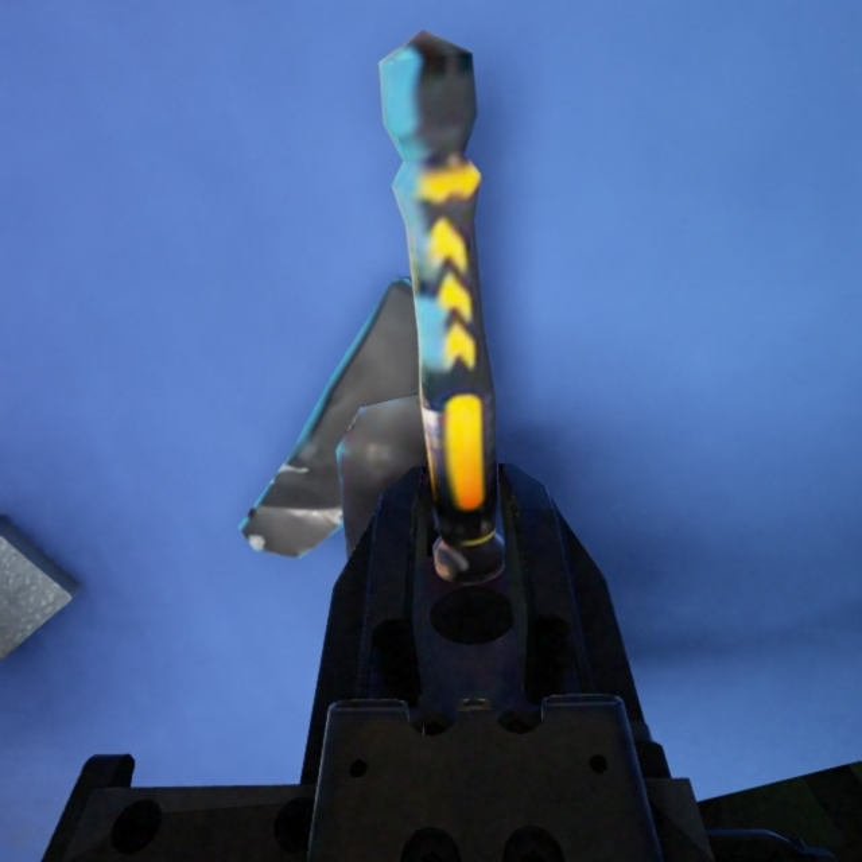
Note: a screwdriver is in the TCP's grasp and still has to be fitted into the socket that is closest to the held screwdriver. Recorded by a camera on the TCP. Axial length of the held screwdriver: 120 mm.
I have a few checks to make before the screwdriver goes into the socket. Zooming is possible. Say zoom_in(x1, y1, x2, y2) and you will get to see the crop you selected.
zoom_in(270, 260, 710, 700)
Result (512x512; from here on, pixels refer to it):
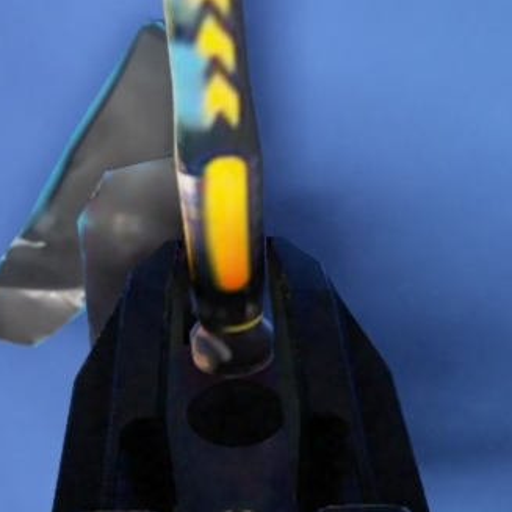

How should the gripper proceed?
Shift the screwdriver 11 mm towards the camera. Then slide it straight in.

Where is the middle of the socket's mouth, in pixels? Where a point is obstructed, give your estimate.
(236, 411)

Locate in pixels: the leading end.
(233, 354)

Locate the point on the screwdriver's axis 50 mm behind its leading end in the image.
(217, 175)

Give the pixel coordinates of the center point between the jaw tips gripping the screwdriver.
(224, 245)

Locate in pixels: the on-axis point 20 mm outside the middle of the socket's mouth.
(232, 351)

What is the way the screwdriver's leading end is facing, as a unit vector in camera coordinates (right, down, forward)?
[0.10, 0.81, 0.59]

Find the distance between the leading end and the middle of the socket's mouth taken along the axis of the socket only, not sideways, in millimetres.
7 mm

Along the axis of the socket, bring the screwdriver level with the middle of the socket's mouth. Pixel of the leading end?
(234, 373)

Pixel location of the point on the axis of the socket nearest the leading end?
(235, 392)
